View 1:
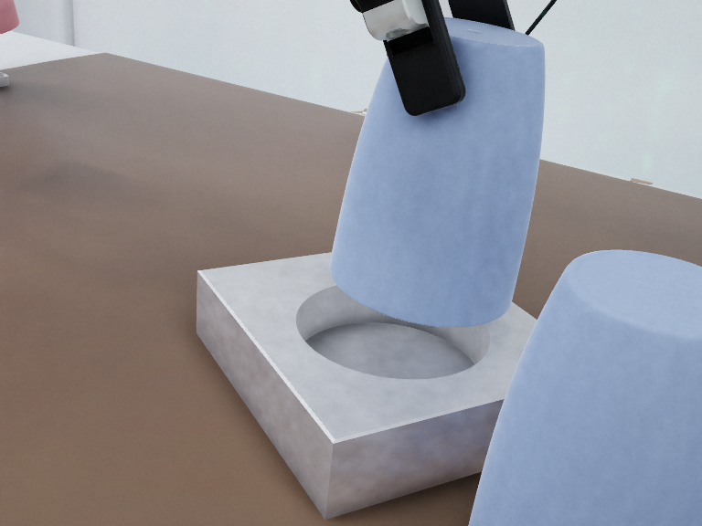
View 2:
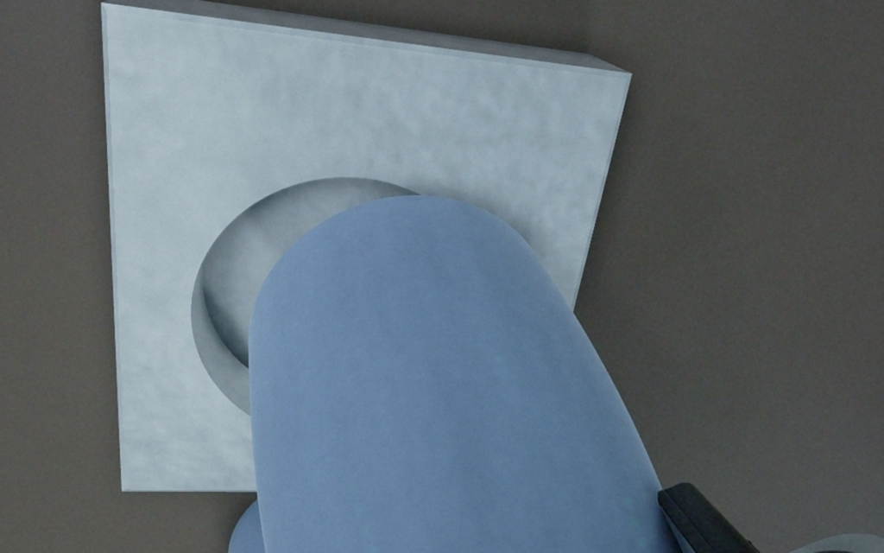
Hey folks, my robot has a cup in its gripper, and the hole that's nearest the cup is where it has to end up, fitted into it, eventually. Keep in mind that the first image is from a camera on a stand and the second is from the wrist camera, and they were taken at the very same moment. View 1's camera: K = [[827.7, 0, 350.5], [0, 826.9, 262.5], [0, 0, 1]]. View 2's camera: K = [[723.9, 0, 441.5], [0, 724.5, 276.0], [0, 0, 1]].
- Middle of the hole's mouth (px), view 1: (393, 325)
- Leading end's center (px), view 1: (420, 280)
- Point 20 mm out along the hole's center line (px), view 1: (398, 282)
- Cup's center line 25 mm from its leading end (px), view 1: (431, 227)
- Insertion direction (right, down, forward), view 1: [-0.09, 0.90, 0.42]
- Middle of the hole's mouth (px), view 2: (346, 320)
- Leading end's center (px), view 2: (406, 337)
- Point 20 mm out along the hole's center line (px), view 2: (349, 358)
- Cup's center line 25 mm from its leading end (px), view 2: (424, 396)
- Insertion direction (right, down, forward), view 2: [-0.16, -0.42, 0.89]
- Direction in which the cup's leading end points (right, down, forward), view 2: [-0.21, -0.45, 0.87]
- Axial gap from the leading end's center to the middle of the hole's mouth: 16 mm
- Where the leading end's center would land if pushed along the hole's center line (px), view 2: (399, 308)
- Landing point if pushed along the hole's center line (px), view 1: (415, 314)

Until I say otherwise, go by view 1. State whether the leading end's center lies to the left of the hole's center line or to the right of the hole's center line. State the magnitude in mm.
9 mm right

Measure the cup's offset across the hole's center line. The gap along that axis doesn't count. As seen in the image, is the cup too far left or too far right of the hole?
Too far right

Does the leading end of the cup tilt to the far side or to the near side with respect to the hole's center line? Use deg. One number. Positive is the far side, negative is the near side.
-1

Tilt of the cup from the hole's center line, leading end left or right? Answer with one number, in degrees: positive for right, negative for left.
-4

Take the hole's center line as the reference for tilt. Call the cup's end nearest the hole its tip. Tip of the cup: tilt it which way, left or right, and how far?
4° to the right

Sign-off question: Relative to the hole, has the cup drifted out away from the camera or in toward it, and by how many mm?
Out away from the camera, 12 mm

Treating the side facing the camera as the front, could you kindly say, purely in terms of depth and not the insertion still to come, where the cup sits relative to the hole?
Behind it
